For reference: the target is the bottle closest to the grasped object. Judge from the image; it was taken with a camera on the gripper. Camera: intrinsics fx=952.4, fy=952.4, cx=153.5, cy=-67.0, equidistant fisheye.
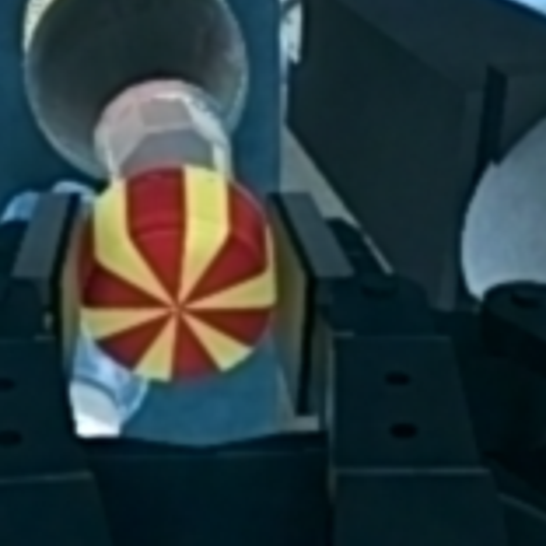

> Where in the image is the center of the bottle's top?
[173, 178]
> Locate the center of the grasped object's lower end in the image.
[174, 250]
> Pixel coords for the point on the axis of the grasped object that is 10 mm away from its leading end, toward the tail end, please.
[176, 281]
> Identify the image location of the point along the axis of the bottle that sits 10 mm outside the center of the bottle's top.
[180, 198]
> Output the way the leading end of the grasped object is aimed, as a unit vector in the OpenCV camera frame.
[-0.01, -0.19, 0.98]
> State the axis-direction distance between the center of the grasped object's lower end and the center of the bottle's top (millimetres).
39
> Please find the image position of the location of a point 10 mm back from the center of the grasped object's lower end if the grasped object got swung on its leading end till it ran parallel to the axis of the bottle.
[183, 279]
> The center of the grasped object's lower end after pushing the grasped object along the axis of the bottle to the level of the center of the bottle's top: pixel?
[148, 162]
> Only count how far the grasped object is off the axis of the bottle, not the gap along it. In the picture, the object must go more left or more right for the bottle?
More right
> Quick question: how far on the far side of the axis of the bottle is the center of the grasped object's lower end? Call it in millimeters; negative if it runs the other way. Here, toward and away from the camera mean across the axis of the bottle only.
-5
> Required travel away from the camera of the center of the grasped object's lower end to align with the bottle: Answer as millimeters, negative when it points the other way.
5
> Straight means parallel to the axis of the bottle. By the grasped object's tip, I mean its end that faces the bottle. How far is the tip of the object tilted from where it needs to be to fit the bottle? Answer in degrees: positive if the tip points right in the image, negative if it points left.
+6.7°
